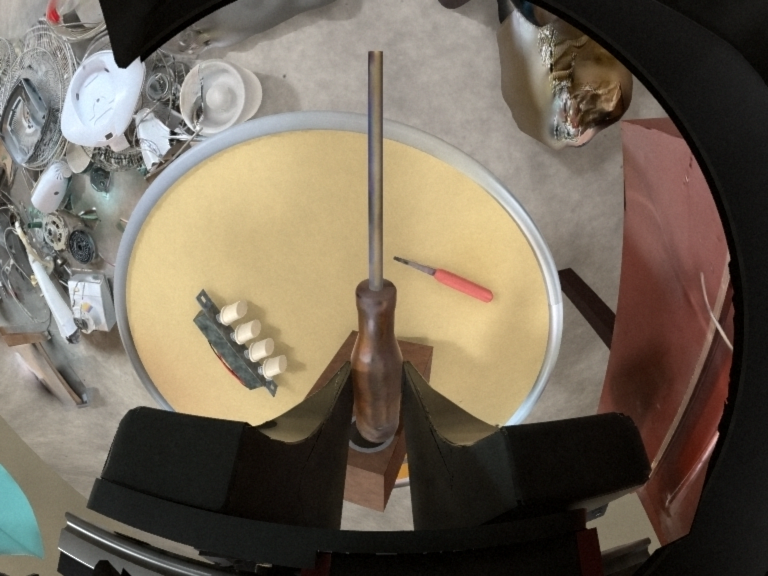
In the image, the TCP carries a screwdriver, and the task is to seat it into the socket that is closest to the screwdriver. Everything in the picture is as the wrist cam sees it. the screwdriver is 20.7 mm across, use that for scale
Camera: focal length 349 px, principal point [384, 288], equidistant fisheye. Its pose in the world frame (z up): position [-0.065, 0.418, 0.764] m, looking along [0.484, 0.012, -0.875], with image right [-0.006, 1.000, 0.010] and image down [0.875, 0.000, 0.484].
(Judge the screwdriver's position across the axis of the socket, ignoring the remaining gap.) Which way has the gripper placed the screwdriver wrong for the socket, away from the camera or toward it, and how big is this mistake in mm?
Toward the camera, 2.1 mm.
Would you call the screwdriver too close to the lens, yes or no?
Yes
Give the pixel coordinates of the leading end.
[377, 429]
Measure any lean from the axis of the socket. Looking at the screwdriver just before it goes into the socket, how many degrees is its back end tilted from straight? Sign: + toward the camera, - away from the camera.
+4°
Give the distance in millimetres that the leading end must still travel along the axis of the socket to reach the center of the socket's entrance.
4.9 mm
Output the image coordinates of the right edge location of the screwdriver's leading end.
[395, 428]
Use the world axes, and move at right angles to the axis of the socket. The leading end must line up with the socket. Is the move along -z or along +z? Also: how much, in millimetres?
2.0 mm -z
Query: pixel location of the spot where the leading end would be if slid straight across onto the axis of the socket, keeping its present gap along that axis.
[368, 426]
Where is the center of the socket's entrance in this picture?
[368, 431]
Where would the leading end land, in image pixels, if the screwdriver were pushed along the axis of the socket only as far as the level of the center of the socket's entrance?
[377, 434]
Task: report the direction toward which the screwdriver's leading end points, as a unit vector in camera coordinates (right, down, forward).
[-0.01, 0.84, 0.54]
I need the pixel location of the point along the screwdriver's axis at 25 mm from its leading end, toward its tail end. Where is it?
[377, 398]
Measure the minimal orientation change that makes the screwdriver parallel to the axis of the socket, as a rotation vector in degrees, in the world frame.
[0, -4, 0]
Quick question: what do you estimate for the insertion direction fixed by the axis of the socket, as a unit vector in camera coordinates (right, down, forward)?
[-0.01, 0.87, 0.48]
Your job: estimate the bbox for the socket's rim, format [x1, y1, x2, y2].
[347, 416, 389, 448]
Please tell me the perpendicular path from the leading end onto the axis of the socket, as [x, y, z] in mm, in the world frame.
[0.0, -4.6, -2.0]
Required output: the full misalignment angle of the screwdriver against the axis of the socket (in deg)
4
